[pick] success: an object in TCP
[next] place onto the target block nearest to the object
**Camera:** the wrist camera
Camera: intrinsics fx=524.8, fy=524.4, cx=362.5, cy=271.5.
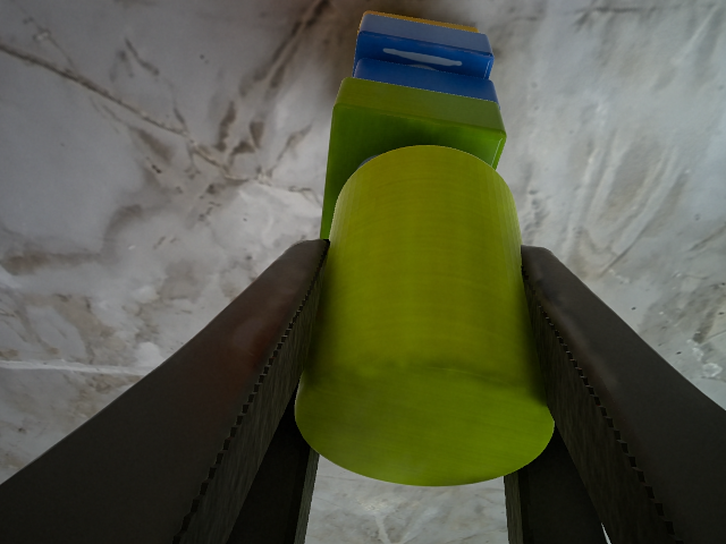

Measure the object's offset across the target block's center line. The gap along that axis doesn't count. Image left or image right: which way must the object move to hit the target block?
Image left
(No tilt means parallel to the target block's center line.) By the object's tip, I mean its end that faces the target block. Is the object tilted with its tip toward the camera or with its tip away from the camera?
It's tilted 5° with its tip toward the camera.
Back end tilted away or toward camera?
away
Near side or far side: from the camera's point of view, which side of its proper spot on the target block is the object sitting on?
Near side
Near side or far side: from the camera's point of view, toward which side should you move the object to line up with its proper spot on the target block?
Far side
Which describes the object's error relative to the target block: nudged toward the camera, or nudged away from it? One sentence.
It's nudged toward the camera.
